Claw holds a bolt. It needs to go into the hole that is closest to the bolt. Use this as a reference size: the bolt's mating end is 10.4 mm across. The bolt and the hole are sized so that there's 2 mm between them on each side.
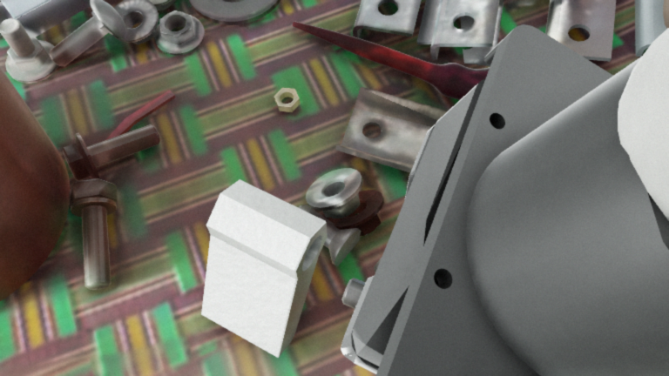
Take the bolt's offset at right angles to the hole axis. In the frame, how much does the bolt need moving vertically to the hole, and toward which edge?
6 mm, toward the top edge

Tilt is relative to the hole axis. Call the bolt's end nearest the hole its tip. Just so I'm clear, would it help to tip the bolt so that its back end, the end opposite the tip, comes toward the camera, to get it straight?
Yes

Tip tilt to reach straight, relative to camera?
4.9° away from the camera.

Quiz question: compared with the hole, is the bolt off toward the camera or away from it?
Away from it

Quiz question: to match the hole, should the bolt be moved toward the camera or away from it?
Toward it

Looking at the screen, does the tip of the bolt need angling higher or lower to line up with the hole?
Higher

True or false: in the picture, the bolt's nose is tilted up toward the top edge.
False

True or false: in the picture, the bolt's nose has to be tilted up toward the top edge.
True
